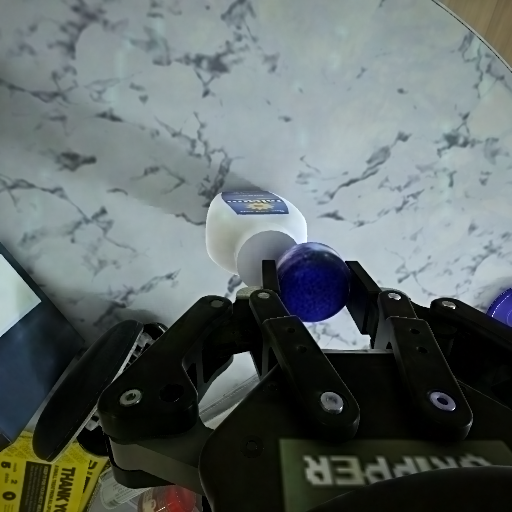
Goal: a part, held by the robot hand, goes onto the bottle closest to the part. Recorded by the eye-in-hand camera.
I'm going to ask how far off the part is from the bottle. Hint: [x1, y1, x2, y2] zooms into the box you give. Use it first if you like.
[180, 150, 390, 360]
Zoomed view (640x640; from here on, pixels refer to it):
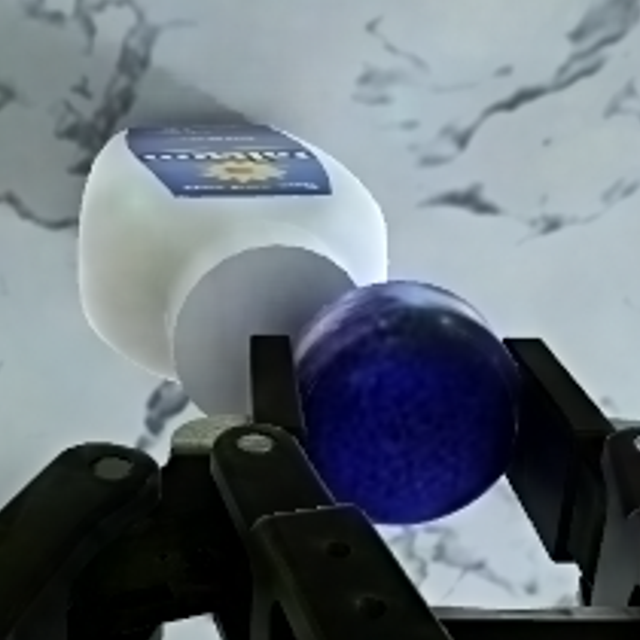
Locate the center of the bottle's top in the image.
x=272, y=342
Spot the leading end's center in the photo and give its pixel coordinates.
x=391, y=386
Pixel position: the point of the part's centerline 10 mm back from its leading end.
x=401, y=411
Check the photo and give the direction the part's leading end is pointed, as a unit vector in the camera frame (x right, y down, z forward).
[-0.02, -0.36, 0.93]
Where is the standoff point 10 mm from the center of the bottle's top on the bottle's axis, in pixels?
x=282, y=362
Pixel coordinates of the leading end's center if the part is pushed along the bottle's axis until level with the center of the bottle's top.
x=378, y=369
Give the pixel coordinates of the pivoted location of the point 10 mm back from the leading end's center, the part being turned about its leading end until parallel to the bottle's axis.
x=408, y=409
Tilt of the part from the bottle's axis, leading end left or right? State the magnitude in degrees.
6.6° right
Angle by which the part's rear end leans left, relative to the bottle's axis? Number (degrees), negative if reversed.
6.6
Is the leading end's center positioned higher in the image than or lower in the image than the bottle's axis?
Lower
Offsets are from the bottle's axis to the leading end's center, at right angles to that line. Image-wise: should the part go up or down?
Up
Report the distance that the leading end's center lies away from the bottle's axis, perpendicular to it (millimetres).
20.9
